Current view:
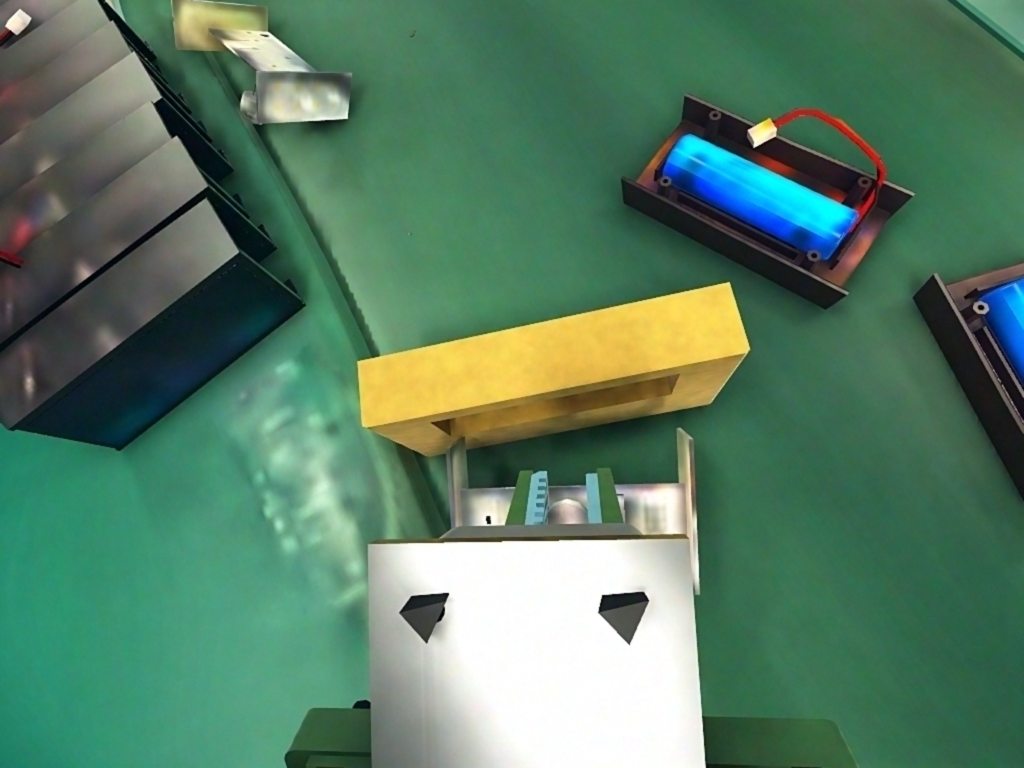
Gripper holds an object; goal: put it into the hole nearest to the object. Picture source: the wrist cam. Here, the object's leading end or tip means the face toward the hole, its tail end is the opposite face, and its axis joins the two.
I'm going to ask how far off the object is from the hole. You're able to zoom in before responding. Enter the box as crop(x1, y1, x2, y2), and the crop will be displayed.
crop(290, 140, 720, 570)
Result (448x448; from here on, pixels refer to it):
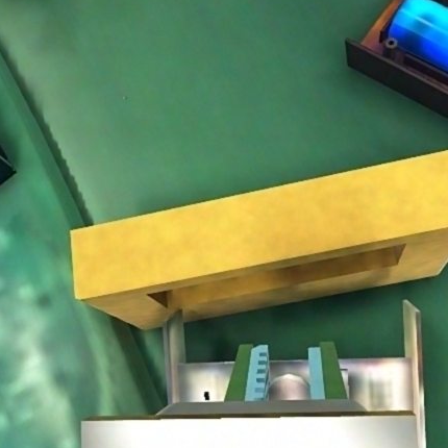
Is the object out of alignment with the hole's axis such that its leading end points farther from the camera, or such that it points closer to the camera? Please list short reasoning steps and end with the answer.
If it were straight, the object would be seen about 79° from end-on
It's seen about 100° from end-on
Its tail end leans 100 - 79 = 21° farther from the camera, so its leading end points closer to the camera
So: closer
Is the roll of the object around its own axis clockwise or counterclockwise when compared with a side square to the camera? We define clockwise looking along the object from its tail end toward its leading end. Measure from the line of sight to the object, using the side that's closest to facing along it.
counterclockwise
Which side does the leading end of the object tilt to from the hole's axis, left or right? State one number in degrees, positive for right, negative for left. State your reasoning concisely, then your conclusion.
Leading end at (288, 310)
20 mm back along its center line: (292, 378)
If it were straight, that would be at (301, 380)
The difference has a component of 8.9 px left
At about 3.55 px/mm, that's 8.9 / 3.55 = 2.5 mm
Its tail end leans asin(2.5 / 20) = 7° that way, so its leading end points right
So: 7
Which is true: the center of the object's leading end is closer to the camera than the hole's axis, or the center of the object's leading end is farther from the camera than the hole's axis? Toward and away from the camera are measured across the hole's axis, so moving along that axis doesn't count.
farther
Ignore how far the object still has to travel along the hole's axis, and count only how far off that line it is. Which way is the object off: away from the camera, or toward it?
away
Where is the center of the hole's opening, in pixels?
(276, 279)
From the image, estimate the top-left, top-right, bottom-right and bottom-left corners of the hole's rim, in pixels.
(145, 294), (406, 243), (397, 265), (168, 309)
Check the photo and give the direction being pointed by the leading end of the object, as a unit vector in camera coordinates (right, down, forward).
[-0.06, -1.00, -0.06]
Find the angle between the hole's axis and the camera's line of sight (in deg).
76
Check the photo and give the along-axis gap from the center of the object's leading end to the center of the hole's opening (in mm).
8.8
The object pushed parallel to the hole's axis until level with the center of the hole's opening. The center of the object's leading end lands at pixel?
(282, 280)
